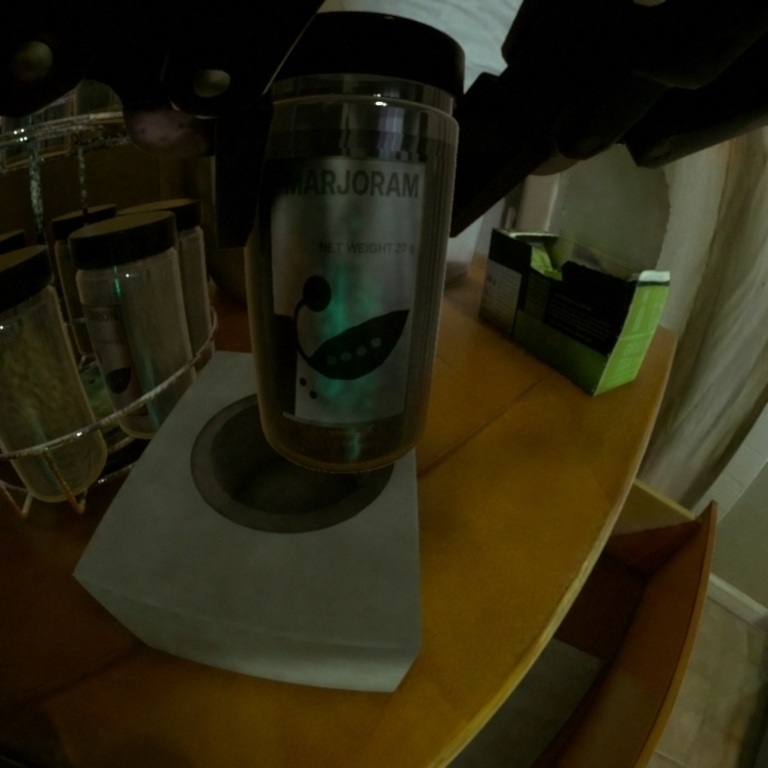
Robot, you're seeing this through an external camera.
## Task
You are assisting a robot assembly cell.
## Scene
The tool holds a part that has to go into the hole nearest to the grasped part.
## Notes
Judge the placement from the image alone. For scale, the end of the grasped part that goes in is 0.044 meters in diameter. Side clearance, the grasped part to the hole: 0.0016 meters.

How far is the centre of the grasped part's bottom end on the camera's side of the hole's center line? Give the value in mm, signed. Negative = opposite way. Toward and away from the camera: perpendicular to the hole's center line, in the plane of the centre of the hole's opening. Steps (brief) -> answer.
Bottom at (343, 421), hole at (291, 446)
Gap along the axis ≈ 8.4 mm
Pushed straight in, it lands at (343, 443)
Its miss has a component of 1.6 px farther from the camera
Scale that way ≈ 2.42 px/mm
Offset = 1.6 / 2.42 = 0.7 mm
=> -0.7
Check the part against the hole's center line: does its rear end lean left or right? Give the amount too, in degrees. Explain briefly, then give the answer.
Bottom at (343, 421)
50 mm back along its center line: (346, 229)
If it were straight, that would be at (353, 232)
The difference has a component of 5.7 px left
At about 4.7 px/mm, that's 5.7 / 4.7 = 1.2 mm
Its rear end leans asin(1.2 / 50) = 1° that way, so its bottom points right
=> Left, 1 degree
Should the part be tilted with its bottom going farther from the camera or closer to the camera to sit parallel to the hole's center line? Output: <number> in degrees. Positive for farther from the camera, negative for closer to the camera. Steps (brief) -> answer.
Bottom at (343, 421)
50 mm back along its center line: (346, 229)
If it were straight, that would be at (353, 232)
The difference has a component of 3.2 px farther from the camera
At about 0.94 px/mm, that's 3.2 / 0.94 = 3.4 mm
Its rear end leans asin(3.4 / 50) = 4° that way, so its bottom points closer to the camera
=> 4
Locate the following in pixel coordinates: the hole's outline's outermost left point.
(210, 446)
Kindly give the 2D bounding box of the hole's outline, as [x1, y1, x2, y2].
[209, 397, 375, 513]
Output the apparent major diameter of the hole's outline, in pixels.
166 px
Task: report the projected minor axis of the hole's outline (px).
116 px
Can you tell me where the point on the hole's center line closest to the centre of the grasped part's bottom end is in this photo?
(289, 423)
